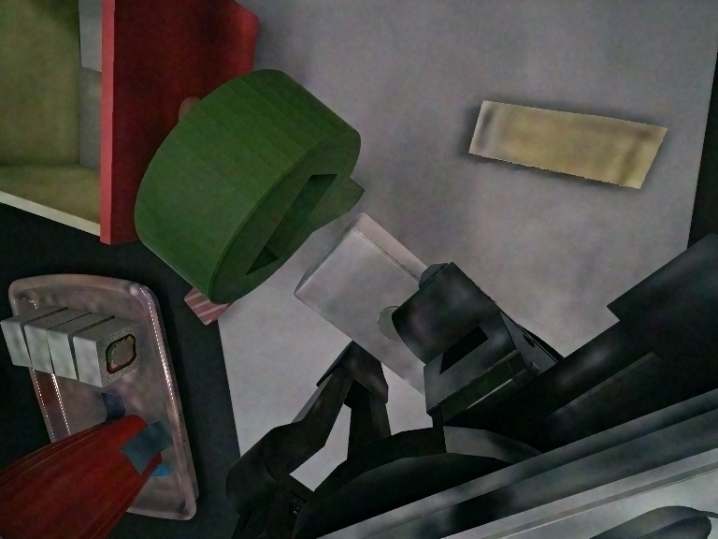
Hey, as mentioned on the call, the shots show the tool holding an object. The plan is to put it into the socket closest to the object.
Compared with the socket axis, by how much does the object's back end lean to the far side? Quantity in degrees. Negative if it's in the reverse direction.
13
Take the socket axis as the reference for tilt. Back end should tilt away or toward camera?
toward
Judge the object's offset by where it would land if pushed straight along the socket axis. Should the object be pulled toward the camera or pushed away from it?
pulled
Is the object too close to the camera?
No.
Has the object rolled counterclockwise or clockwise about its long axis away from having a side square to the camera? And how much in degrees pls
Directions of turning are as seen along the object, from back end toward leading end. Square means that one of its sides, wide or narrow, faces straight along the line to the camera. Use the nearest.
24 degrees counterclockwise
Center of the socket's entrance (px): [292, 223]
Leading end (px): [326, 250]
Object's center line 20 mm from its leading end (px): [363, 281]
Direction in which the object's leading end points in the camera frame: [-0.76, -0.63, -0.19]
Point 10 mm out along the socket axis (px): [314, 240]
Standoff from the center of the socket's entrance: 13.4 mm
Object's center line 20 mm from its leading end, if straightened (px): [364, 282]
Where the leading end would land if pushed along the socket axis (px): [301, 229]
